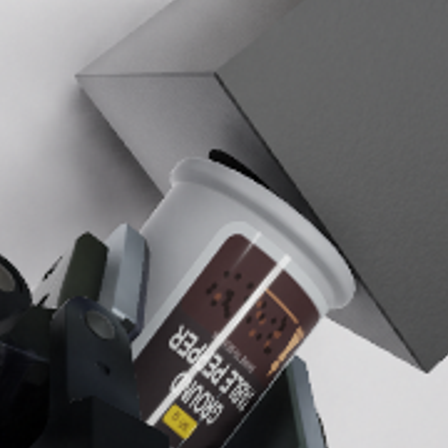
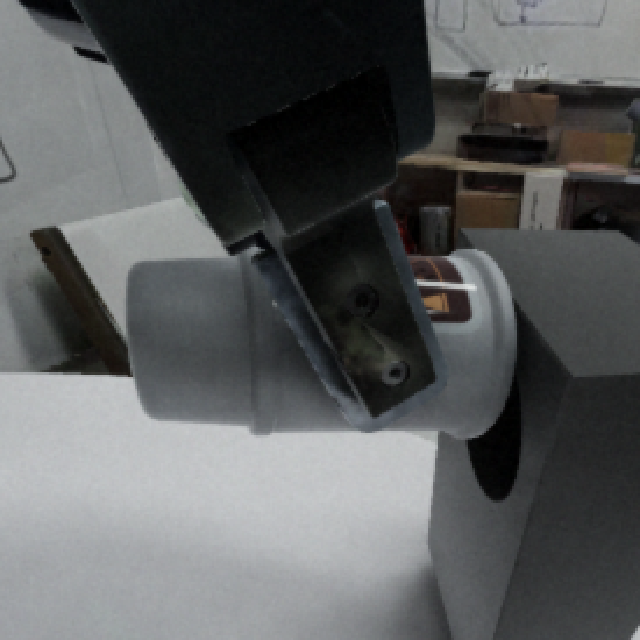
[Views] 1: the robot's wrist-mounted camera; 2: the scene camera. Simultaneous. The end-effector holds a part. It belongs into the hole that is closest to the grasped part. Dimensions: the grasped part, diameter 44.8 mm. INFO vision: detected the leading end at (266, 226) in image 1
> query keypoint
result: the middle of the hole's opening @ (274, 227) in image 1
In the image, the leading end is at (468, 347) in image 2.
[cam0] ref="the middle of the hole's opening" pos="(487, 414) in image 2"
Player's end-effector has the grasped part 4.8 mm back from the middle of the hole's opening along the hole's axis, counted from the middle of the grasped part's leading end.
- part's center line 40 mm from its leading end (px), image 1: (142, 386)
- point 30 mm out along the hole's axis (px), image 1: (172, 316)
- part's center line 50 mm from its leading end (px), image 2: (252, 347)
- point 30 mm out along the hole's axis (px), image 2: (370, 423)
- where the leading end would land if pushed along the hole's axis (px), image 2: (487, 346)
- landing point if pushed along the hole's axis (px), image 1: (283, 211)
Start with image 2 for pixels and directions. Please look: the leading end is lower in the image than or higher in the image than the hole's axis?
higher
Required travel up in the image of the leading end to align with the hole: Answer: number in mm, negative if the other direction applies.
-17.0
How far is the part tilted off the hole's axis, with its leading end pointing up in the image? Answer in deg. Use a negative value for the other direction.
-1
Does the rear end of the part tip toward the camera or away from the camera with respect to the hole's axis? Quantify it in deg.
toward, 11°
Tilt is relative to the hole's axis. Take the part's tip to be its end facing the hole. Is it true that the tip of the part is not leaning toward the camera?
Yes
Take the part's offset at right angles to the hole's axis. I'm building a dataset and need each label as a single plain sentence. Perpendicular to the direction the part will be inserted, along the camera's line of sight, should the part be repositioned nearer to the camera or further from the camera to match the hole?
It should be repositioned further from the camera.
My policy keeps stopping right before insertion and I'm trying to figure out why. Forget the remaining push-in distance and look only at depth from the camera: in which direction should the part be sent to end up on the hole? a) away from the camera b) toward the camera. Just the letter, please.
a
